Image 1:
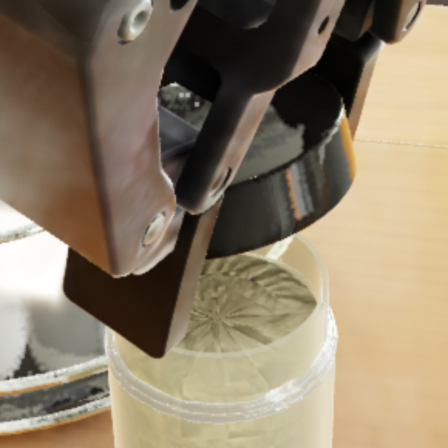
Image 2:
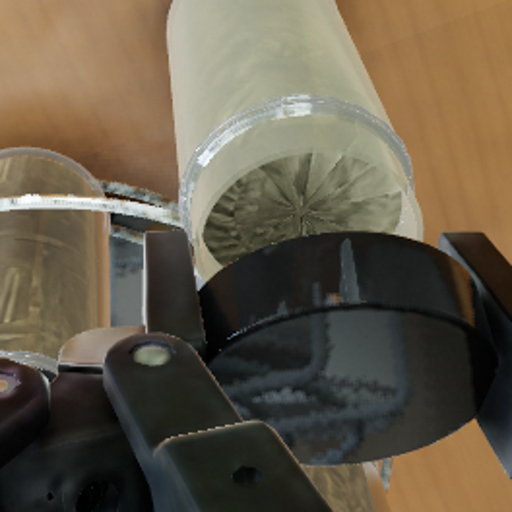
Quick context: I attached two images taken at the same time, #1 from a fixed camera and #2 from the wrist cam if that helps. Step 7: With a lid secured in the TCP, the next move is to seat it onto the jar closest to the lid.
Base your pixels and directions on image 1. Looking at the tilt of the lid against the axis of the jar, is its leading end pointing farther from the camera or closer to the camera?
Closer
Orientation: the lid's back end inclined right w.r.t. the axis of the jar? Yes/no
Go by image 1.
No
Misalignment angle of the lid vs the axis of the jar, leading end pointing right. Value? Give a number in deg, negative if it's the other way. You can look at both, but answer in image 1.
12
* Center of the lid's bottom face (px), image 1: (227, 188)
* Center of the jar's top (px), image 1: (217, 279)
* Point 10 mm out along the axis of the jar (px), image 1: (216, 238)
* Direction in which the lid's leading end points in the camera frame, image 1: [0.27, 0.85, 0.45]
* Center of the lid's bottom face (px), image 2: (330, 321)
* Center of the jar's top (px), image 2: (308, 244)
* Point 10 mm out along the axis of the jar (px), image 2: (318, 281)
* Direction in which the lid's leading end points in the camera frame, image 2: [-0.01, -0.66, 0.75]
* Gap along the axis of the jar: 21.9 mm
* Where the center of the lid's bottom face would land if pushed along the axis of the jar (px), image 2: (306, 234)
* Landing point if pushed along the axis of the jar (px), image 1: (229, 282)
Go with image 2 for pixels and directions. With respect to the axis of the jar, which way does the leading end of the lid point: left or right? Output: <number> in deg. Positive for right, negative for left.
4
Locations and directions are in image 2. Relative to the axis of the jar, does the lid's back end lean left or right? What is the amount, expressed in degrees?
4 degrees left
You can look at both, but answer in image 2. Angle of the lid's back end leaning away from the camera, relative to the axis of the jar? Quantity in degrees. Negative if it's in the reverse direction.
14
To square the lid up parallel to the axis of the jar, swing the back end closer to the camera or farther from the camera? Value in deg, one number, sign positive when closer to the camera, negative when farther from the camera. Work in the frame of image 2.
14
